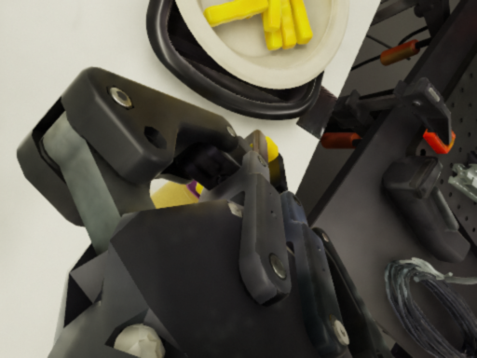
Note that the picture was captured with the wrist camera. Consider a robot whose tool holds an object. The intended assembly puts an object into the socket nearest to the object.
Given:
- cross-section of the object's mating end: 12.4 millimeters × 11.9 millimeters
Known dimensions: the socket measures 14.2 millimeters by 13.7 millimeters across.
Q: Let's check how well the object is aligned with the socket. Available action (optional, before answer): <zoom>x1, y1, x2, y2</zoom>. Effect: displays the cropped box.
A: <zoom>160, 160, 260, 260</zoom>
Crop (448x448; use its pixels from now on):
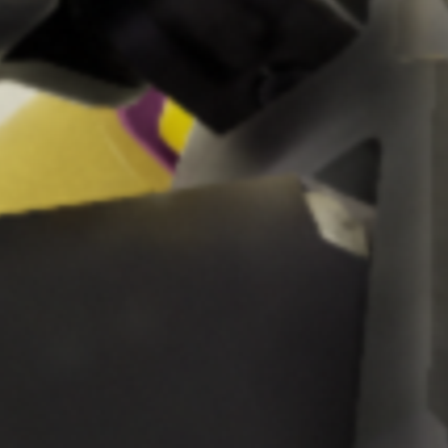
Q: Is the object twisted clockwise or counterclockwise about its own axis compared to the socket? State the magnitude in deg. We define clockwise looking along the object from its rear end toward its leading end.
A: Counterclockwise, 4 degrees
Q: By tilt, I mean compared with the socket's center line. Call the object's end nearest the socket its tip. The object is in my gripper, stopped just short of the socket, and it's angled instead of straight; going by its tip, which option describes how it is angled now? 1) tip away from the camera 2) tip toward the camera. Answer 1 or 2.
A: 1
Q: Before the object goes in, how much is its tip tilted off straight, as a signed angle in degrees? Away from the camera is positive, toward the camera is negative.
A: +12°
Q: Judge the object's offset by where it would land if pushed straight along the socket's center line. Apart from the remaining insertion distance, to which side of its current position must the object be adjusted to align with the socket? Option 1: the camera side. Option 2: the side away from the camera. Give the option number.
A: 2
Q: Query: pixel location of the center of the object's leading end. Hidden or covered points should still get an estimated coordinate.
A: [187, 133]
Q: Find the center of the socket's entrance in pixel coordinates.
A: [164, 129]
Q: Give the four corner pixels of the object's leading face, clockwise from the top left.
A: [167, 81], [223, 130], [207, 186], [148, 136]
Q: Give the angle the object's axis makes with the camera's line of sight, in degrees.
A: 53 degrees
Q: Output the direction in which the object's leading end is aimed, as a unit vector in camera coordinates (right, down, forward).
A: [-0.75, 0.44, 0.50]
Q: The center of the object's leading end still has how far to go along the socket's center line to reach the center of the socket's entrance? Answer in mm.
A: 4.9 mm
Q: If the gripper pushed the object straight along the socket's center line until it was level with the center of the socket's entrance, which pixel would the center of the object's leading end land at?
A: [160, 153]
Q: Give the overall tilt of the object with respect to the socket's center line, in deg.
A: 13 degrees
